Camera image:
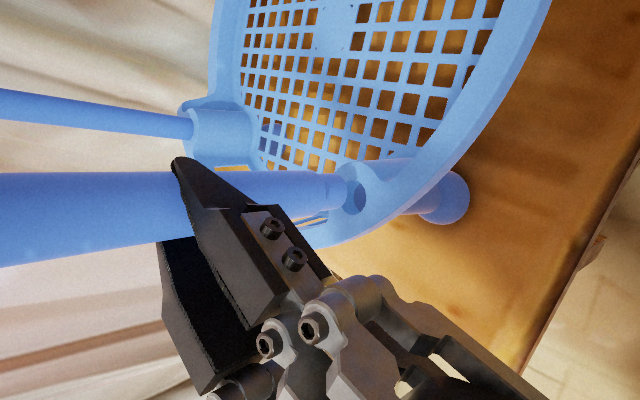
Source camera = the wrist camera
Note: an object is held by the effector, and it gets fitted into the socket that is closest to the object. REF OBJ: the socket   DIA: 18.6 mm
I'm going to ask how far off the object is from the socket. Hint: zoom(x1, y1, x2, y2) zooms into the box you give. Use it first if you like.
zoom(180, 30, 430, 280)
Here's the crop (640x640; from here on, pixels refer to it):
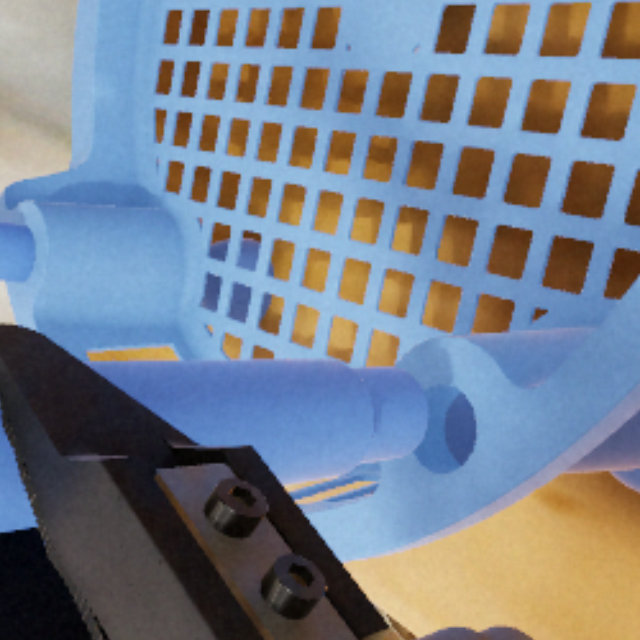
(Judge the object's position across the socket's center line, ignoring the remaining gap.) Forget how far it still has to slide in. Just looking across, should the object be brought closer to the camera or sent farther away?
farther away
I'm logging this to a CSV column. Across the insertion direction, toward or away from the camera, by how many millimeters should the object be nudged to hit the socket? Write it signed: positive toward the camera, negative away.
-1.7
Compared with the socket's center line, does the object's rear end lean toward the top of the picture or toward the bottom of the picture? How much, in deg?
3.5° down
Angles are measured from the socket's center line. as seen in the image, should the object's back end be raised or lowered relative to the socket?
it should be raised.
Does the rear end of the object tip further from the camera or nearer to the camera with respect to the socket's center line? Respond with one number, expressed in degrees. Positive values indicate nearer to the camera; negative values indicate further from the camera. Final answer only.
7.4
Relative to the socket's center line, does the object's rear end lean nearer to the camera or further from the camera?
nearer
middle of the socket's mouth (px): (441, 429)
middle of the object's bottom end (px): (393, 412)
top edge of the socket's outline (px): (441, 384)
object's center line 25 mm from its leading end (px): (309, 419)
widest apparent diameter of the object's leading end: 92 px
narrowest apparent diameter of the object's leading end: 74 px
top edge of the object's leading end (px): (392, 366)
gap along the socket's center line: 16.4 mm
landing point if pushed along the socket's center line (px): (447, 413)
